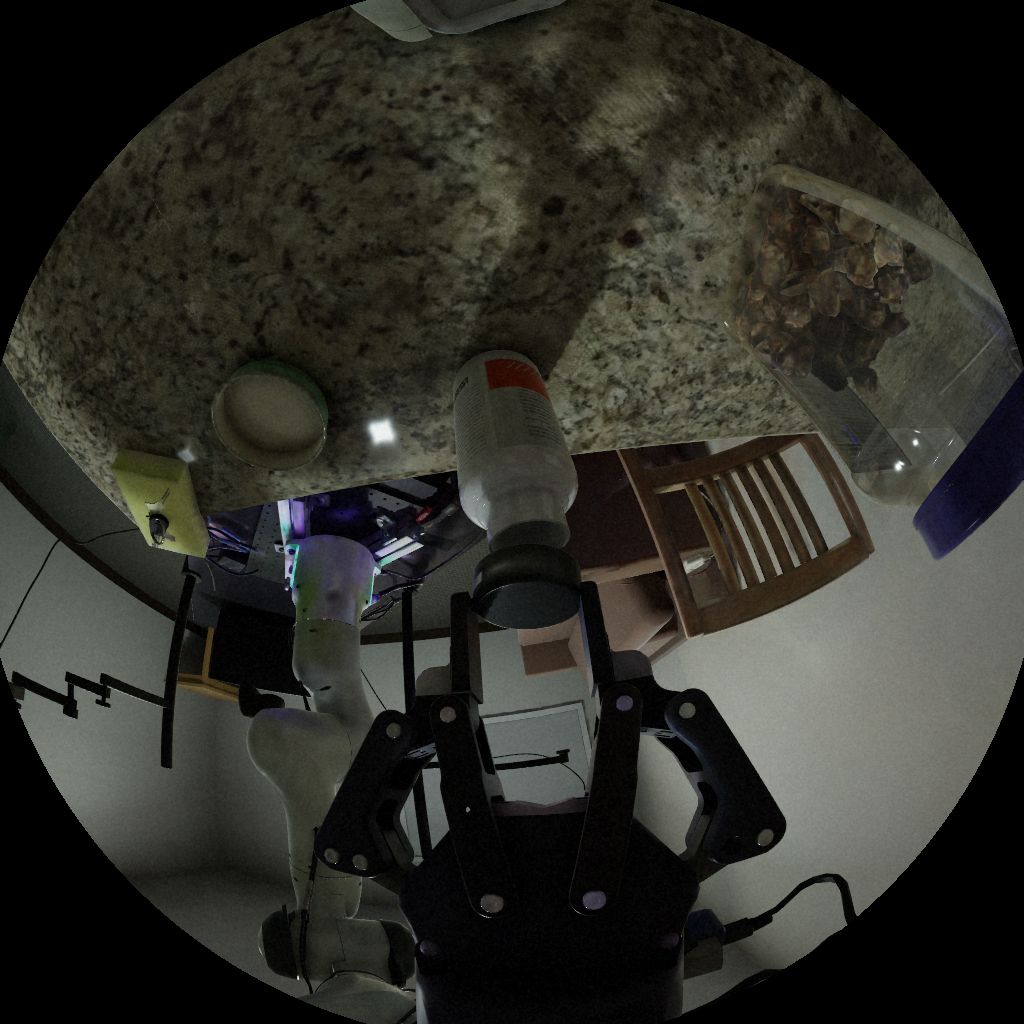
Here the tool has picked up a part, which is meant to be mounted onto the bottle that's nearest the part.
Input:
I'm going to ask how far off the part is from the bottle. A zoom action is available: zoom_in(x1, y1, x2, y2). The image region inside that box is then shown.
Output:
zoom_in(440, 490, 620, 670)
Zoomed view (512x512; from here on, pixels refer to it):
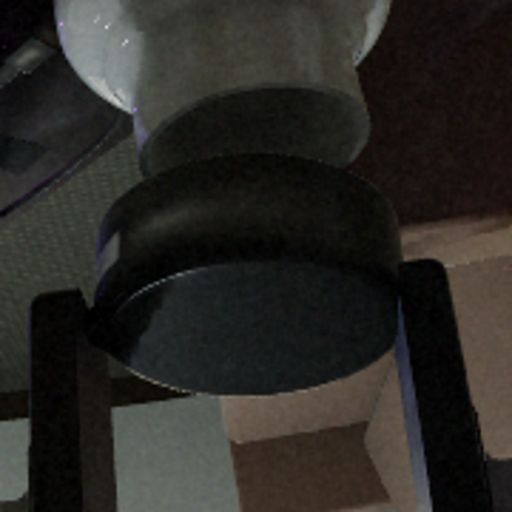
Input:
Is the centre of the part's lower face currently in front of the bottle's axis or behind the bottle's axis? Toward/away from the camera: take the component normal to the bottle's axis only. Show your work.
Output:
Leading end at (248, 243), bottle at (255, 149)
Gap along the axis ≈ 11.1 mm
Pushed straight on, it lands at (235, 172)
Its miss has a component of 17.9 px away from the viewer
Scale that way ≈ 3.61 px/mm
Offset = 17.9 / 3.61 = 5.0 mm
Answer: behind
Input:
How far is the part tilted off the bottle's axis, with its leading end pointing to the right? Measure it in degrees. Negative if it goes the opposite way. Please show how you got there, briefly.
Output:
Leading end at (248, 243)
10 mm back along its center line: (251, 308)
If it were straight, that would be at (261, 311)
The difference has a component of 9.2 px to the left
At about 7.79 px/mm, that's 9.2 / 7.79 = 1.2 mm
Its back end leans asin(1.2 / 10) = 7° that way, so its leading end points to the right
Answer: 7
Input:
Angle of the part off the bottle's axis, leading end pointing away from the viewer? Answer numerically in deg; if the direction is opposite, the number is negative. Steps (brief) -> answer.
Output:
If it were straight, the part would be seen about 65° from end-on
It's seen about 57° from end-on
Its back end leans 65 - 57 = 8° toward the viewer, so its leading end points away from the viewer
Answer: 8
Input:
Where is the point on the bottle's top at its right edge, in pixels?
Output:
(371, 126)
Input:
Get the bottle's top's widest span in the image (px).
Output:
235 px
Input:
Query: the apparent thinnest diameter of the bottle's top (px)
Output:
119 px
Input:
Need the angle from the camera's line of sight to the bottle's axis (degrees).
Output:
60°
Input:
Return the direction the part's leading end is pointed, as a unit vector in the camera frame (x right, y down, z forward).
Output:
[-0.01, -0.73, 0.68]
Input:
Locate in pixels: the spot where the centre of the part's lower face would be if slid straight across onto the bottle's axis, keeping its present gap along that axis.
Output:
(270, 222)
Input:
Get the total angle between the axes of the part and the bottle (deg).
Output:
11°
